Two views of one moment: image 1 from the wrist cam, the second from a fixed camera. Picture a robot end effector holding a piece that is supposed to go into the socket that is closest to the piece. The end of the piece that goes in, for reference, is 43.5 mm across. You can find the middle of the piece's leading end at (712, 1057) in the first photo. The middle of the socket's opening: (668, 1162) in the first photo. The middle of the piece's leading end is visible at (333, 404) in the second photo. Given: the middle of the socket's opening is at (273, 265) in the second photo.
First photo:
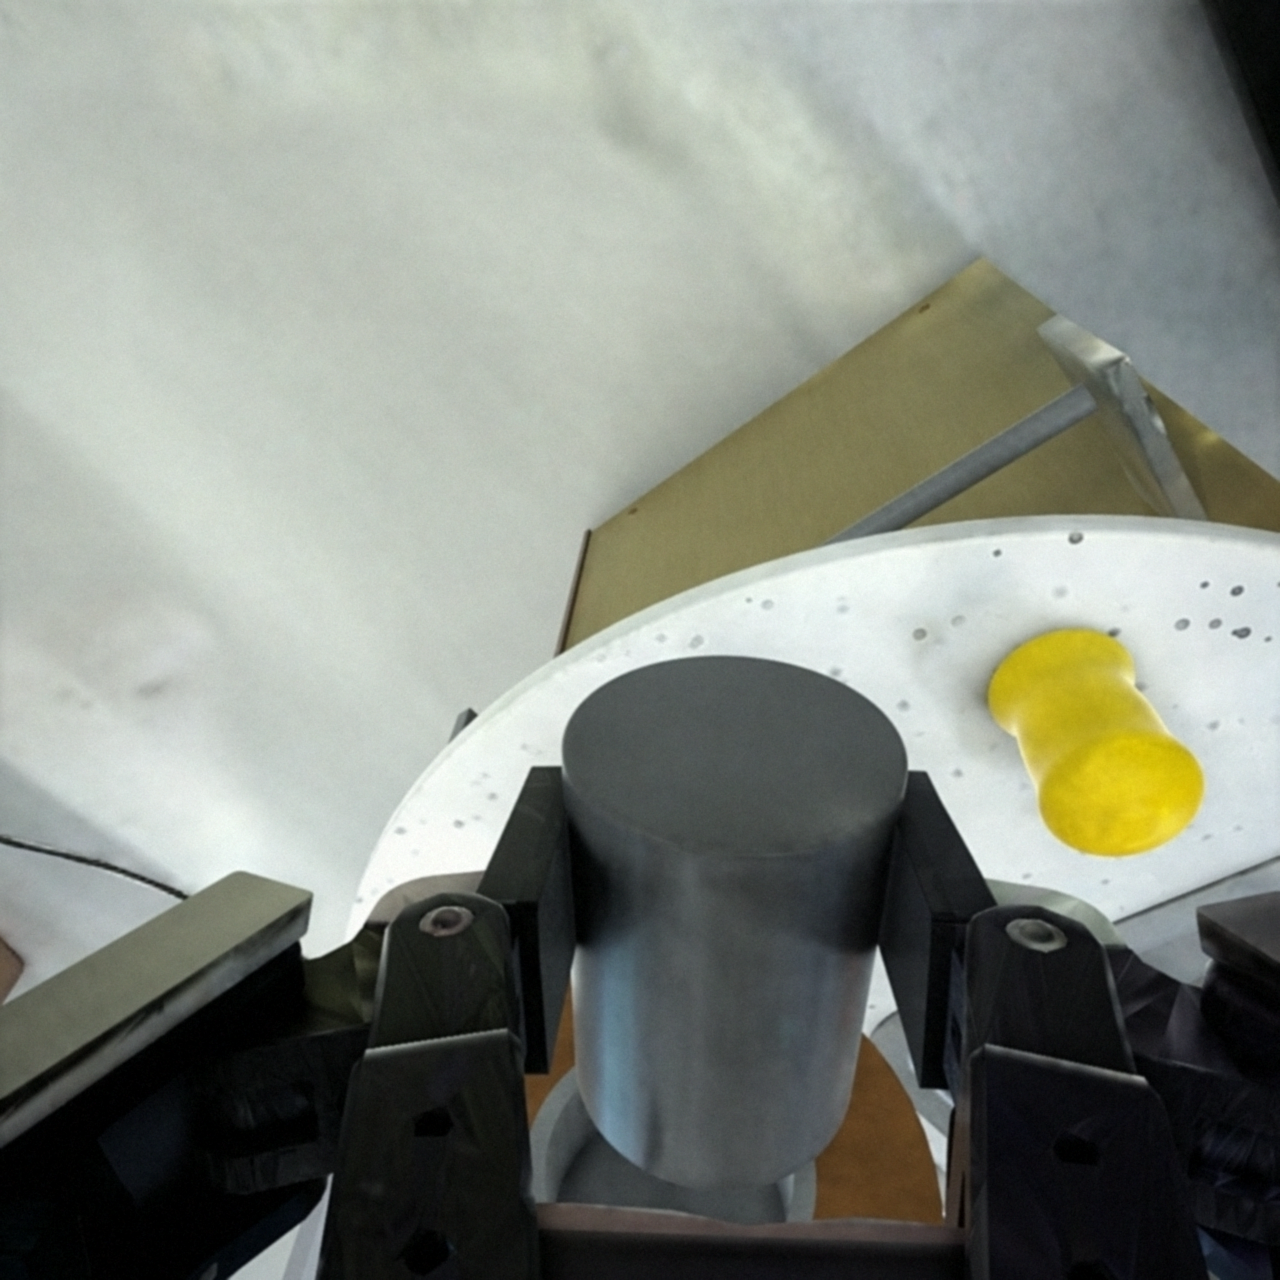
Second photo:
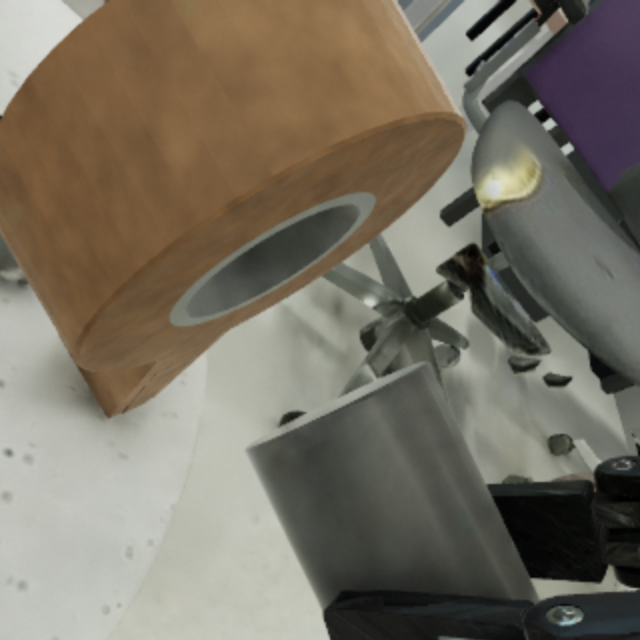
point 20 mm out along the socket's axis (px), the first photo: (667, 1099)
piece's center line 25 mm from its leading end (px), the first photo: (718, 943)
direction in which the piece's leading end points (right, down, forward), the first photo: [0.00, 0.88, 0.48]
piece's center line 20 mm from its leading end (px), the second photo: (373, 487)
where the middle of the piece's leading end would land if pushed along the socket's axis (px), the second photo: (255, 268)
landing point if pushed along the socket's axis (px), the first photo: (708, 1167)

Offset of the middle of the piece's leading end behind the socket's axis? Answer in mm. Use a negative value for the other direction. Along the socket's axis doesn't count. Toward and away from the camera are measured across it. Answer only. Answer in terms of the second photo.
-6.2

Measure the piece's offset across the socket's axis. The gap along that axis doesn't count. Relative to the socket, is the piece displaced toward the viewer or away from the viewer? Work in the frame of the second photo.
Toward the viewer

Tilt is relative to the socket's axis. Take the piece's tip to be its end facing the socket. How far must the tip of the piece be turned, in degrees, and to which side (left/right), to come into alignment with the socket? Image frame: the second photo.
5 degrees, left

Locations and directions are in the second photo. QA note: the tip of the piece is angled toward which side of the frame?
Right

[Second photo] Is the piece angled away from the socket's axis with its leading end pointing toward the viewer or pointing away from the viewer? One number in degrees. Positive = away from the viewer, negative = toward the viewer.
-2

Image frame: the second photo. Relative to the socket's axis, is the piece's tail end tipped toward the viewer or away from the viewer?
away
